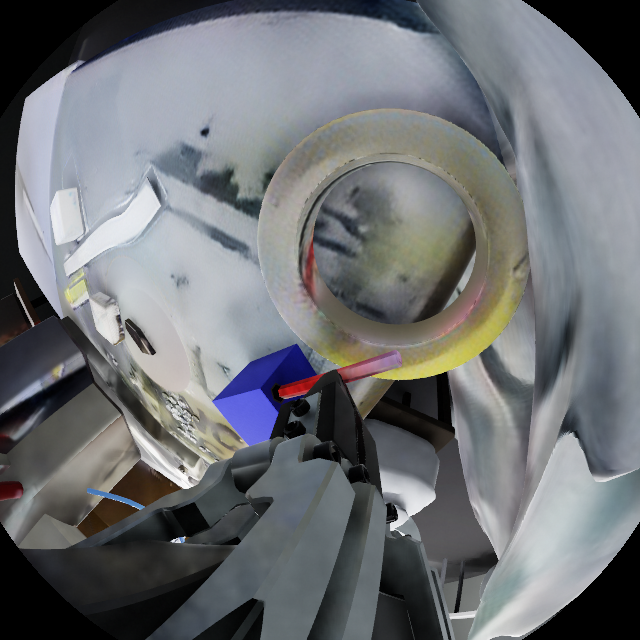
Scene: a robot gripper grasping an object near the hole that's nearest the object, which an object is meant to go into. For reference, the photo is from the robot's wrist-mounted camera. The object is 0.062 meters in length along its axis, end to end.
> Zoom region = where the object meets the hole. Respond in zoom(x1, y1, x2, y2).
zoom(240, 350, 340, 450)
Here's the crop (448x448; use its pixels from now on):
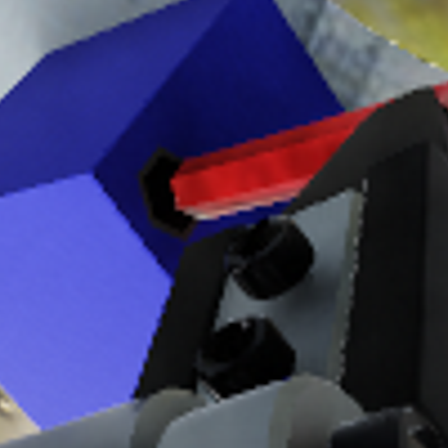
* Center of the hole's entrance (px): x=172, y=193
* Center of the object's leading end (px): x=188, y=191
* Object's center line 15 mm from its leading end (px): x=290, y=164
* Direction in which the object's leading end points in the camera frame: [-0.80, 0.35, 0.48]
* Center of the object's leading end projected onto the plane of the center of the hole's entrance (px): x=187, y=191
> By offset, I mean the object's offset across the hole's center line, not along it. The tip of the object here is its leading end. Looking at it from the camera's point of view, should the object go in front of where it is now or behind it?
front
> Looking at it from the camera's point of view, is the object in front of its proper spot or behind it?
behind
